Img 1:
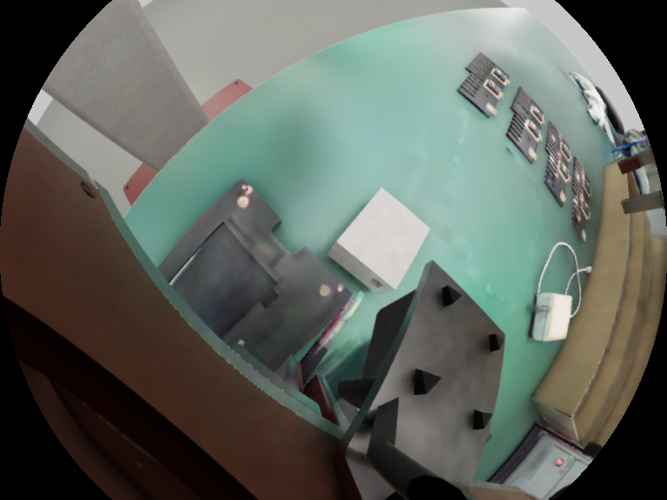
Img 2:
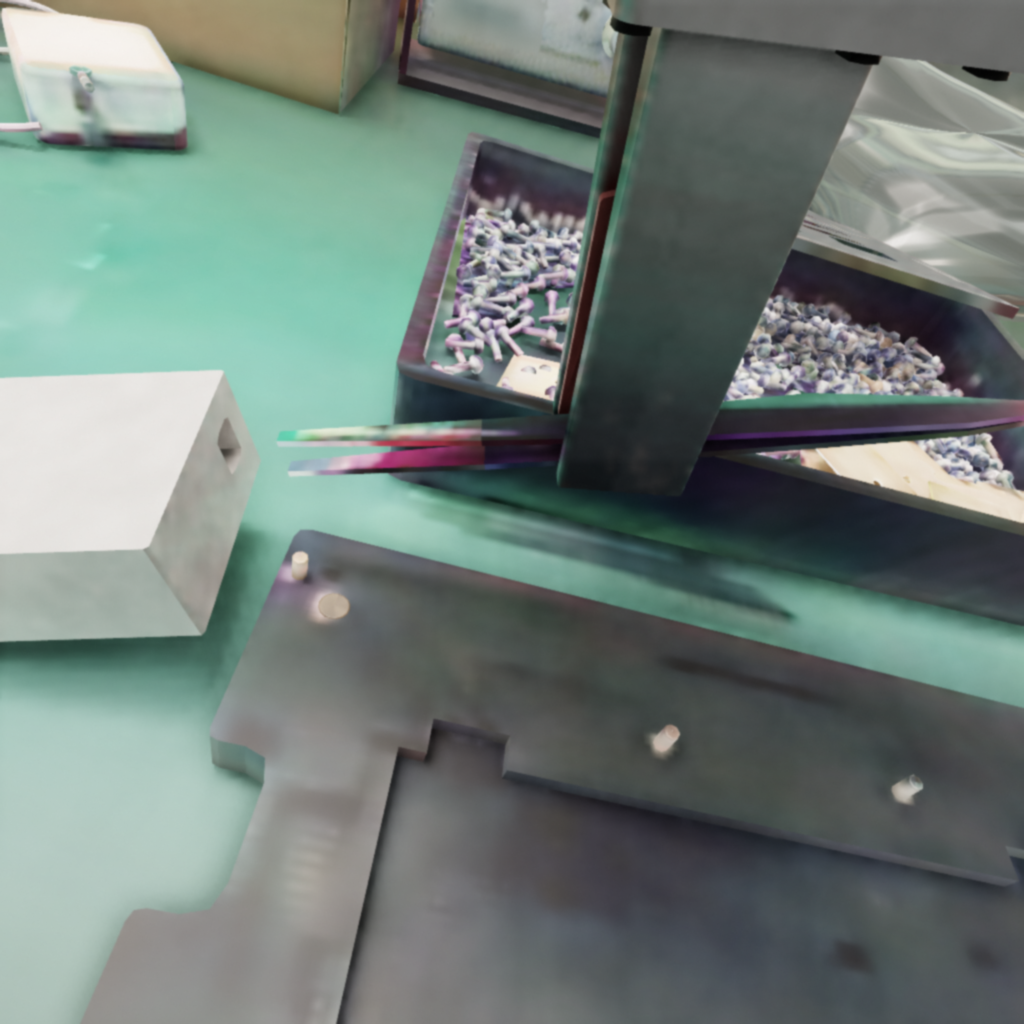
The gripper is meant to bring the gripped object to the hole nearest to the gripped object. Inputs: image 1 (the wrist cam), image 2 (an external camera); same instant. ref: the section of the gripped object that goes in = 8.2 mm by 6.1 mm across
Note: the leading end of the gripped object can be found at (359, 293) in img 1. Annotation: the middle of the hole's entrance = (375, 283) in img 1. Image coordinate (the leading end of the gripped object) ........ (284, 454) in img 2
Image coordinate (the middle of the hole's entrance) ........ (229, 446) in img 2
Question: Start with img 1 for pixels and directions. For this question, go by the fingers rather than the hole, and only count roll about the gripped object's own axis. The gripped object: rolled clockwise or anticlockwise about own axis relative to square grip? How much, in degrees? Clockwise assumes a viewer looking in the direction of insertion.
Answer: Clockwise, 6 degrees

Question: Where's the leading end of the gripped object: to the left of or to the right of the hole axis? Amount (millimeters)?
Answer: Left, 4.4 mm

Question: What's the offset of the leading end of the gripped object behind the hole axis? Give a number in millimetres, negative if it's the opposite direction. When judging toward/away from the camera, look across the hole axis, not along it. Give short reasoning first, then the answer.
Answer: Img 1: leading end at (359, 293), hole at (375, 283)
Img 2: leading end at (284, 454), hole at (229, 446)
Let g be the gap along the axis, d the offset away from img 1's camera, and s the offset to the right in img 1
s ≈ -4.4 mm
In img 1 it looks 10.0 mm out along the axis: 0.92 g + 0.4 d + 0.01 s = 10.0
In img 2 it looks 1.9 mm across the axis (down is positive): 0.58 d - 0.81 s = 1.9
Solving: g = 12.2 mm, d = -2.9 mm
Answer: -2.9

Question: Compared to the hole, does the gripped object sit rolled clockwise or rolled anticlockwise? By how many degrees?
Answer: Clockwise, 6 degrees

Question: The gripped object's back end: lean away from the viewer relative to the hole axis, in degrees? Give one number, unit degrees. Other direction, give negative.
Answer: -1

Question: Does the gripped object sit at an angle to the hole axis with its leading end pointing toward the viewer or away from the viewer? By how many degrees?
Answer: Away, 1 degree

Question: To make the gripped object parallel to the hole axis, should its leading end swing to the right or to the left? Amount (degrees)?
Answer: Right, 1 degree

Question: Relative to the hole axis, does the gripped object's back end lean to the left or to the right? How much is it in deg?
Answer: Right, 1 degree
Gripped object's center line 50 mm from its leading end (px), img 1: (308, 364)
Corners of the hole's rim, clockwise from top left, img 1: (367, 281), (374, 277), (383, 285), (377, 288)
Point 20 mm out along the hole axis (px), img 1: (357, 309)
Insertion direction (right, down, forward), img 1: [0.58, -0.71, 0.40]
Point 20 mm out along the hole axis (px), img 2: (332, 442)
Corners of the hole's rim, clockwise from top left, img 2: (226, 414), (242, 450), (233, 477), (215, 440)
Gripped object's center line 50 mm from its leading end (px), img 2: (552, 439)
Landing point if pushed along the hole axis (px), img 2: (219, 456)
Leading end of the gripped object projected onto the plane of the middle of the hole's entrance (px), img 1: (370, 277)
